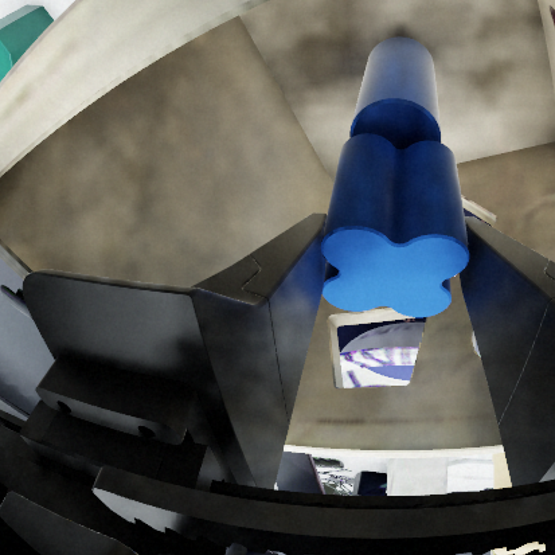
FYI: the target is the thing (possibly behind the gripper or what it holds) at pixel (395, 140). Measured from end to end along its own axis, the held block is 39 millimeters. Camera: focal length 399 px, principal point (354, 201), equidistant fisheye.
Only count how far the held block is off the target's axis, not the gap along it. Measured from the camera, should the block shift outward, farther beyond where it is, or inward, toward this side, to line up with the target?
Inward
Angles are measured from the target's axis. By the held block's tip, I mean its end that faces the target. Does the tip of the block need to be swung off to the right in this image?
Yes.
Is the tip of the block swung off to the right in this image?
No.
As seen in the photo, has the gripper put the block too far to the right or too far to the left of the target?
It has put it too far to the right.
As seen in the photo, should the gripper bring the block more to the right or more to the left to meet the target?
It should bring it more to the left.
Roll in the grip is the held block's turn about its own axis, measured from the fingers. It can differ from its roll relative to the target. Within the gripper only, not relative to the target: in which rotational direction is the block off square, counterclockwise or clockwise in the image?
Clockwise
